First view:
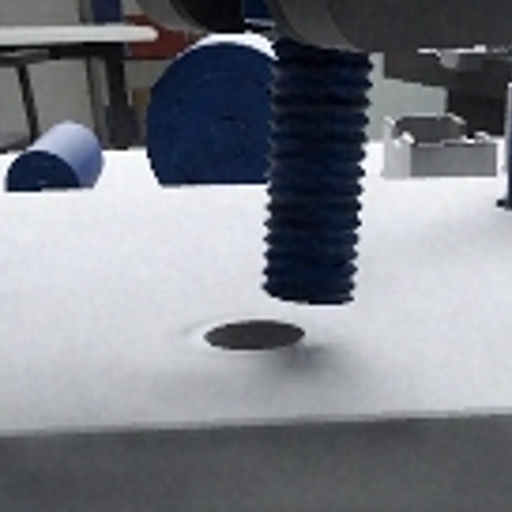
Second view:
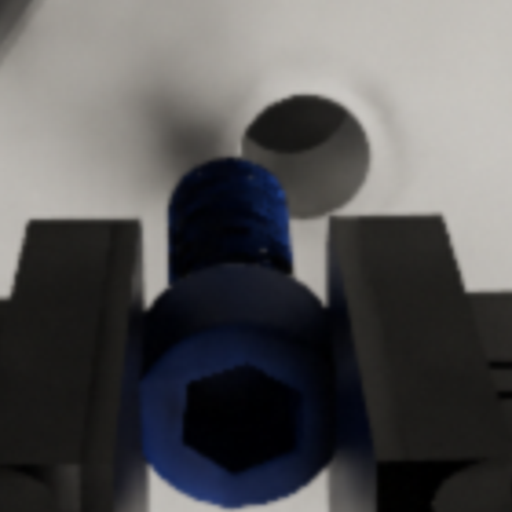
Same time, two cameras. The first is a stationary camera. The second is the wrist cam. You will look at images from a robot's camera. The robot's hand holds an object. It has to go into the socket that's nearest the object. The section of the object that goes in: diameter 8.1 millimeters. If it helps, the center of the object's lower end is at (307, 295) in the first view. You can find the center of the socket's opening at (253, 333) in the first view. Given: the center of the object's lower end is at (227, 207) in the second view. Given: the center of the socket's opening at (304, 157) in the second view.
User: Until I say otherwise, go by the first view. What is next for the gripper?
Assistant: Swing the object's tail end 5.9 deg left and 2.8 deg to the near side, pivoting on its leading end. Move the object 5.0 mm left and 3.3 mm to the far side. Then slide it straight in.

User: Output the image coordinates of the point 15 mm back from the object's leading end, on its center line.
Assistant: (320, 101)

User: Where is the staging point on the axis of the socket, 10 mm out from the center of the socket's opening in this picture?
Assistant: (246, 218)

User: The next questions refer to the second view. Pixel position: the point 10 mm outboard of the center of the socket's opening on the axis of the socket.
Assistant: (315, 206)

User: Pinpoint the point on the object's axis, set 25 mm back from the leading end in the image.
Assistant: (238, 393)

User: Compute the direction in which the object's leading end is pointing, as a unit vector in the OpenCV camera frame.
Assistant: [-0.03, -0.43, 0.90]

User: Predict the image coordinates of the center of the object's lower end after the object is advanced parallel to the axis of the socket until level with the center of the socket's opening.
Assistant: (224, 187)

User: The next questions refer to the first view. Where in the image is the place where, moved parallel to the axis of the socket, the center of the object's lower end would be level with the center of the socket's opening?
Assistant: (309, 342)

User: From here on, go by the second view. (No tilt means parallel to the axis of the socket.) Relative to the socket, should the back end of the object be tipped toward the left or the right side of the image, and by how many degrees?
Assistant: Toward the right side, 2.2 degrees
